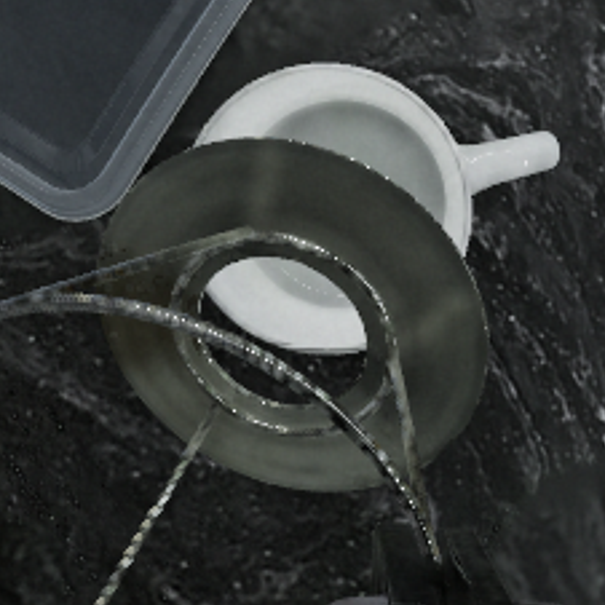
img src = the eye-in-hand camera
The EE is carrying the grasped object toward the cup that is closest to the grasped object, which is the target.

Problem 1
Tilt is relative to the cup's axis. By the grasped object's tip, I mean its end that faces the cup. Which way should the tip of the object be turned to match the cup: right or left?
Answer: Left

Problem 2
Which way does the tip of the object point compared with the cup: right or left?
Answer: Right

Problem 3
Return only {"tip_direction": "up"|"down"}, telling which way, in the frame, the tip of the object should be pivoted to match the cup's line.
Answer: {"tip_direction": "down"}

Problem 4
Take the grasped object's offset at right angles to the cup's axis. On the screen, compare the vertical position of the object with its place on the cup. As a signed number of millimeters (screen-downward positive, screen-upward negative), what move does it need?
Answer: -28.9 mm

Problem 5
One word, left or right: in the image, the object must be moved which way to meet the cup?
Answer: right

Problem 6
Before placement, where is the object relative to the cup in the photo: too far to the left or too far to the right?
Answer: It's too far to the left.
